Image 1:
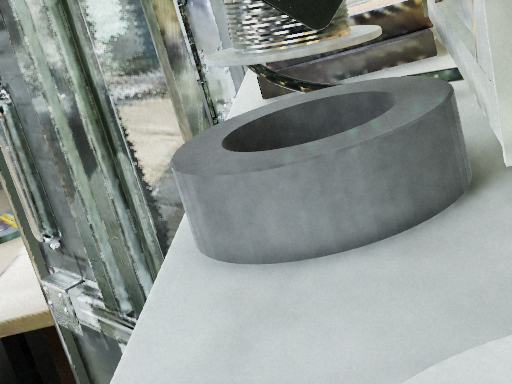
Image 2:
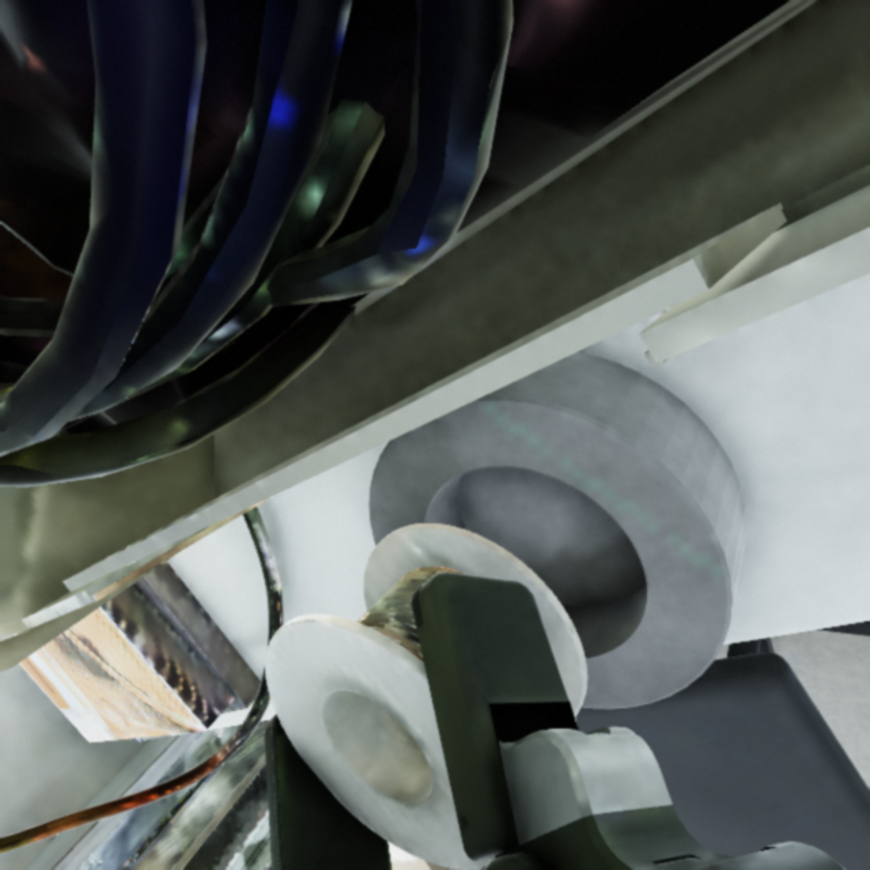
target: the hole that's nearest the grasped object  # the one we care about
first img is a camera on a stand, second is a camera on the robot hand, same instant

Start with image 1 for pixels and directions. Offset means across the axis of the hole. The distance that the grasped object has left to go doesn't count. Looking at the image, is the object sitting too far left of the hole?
No
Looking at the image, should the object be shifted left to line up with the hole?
Yes
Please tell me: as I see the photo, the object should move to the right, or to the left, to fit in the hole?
To the left
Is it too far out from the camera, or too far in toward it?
Too far out from the camera, 5.6 mm.
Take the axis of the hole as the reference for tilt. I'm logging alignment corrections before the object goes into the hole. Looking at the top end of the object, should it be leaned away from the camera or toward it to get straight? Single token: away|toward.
toward
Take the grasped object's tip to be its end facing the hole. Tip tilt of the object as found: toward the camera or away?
As found, the tip is tilted 2° toward the camera.
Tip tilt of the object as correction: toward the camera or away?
As correction, the tip should be tilted 2° away from the camera.
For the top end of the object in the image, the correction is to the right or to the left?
left
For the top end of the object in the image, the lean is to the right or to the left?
right
